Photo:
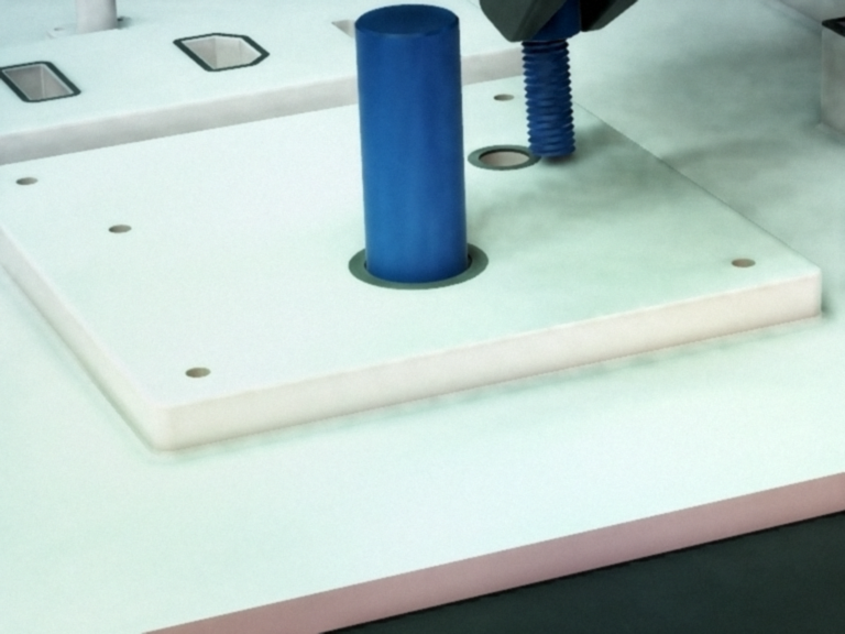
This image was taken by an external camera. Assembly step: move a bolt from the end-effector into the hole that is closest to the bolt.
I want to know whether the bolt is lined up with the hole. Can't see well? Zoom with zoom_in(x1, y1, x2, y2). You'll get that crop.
zoom_in(430, 20, 650, 240)
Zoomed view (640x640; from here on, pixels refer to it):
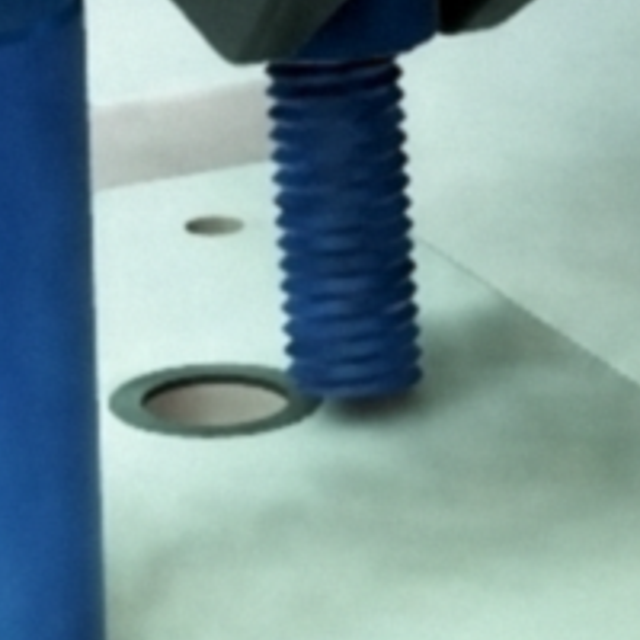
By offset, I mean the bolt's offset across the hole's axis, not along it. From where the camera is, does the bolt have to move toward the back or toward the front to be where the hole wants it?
back
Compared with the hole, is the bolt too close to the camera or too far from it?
Too close
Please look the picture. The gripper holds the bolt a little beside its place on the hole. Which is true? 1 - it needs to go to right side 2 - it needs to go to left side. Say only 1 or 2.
2
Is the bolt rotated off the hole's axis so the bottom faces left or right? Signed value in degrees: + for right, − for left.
2
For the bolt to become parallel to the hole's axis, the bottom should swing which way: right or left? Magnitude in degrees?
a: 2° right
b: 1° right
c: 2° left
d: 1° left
c
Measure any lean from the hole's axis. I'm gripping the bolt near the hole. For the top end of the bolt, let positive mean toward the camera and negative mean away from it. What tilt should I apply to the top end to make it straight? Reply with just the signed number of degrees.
7
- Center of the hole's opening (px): (215, 399)
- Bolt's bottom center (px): (354, 380)
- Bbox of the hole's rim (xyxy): [142, 374, 288, 425]
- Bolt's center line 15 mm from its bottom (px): (337, 131)
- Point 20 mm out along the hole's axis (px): (205, 78)
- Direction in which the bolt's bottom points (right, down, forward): [0.08, 0.96, 0.28]
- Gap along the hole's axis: 1.7 mm
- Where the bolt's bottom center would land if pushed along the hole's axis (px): (355, 407)
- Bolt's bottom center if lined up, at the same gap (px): (214, 372)
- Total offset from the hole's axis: 8.5 mm
